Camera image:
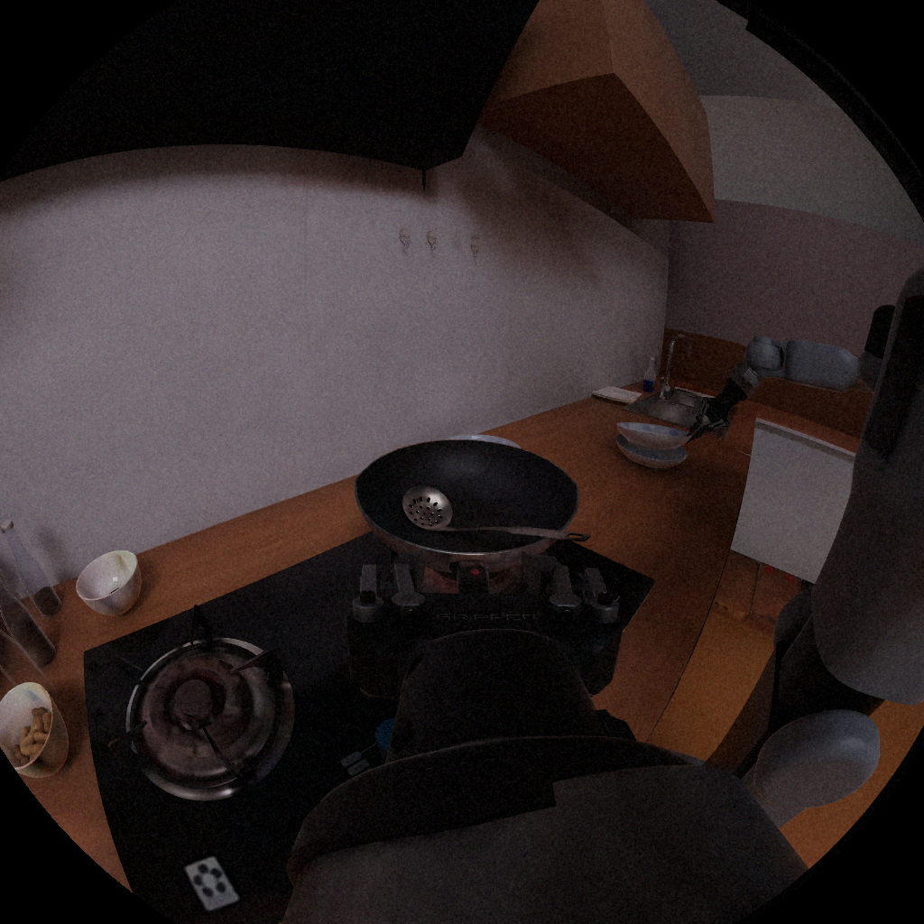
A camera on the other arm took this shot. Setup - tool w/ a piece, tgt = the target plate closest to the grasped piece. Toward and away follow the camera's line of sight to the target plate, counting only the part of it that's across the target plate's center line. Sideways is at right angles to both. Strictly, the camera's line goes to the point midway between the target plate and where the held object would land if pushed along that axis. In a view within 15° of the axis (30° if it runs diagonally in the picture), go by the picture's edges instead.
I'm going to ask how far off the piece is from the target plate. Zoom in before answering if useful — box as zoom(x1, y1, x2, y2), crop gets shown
zoom(570, 390, 720, 540)
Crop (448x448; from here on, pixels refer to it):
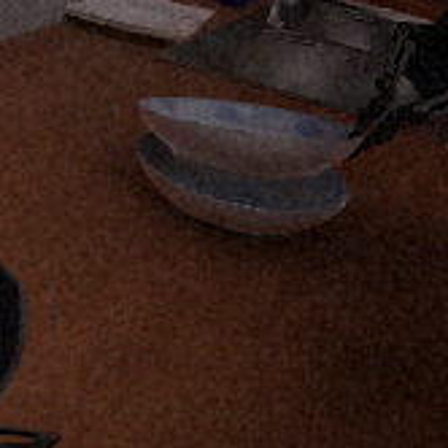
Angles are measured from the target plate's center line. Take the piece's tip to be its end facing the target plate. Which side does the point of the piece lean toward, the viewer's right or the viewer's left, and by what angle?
The viewer's right, 5°
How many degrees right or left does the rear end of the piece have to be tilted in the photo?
5° right.
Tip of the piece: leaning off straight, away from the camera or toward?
Toward
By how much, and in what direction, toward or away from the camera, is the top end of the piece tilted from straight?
9° away from the camera
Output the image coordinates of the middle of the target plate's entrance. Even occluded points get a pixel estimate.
x=244, y=166
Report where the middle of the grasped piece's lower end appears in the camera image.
x=245, y=164
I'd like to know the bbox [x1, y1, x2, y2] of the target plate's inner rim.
[139, 127, 346, 211]
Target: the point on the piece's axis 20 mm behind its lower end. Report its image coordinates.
x=248, y=141
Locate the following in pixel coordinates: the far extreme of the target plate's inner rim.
x=250, y=135
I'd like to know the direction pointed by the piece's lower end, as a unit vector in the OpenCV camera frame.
[-0.03, 0.97, 0.25]
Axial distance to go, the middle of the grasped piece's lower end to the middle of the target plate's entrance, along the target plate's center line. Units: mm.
Can't tell exactly from this far: roughly 0 to 29 mm. A closer look would help.
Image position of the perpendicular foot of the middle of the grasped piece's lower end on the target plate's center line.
x=247, y=152
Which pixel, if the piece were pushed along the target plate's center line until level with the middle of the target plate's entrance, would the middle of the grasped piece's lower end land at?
x=242, y=178
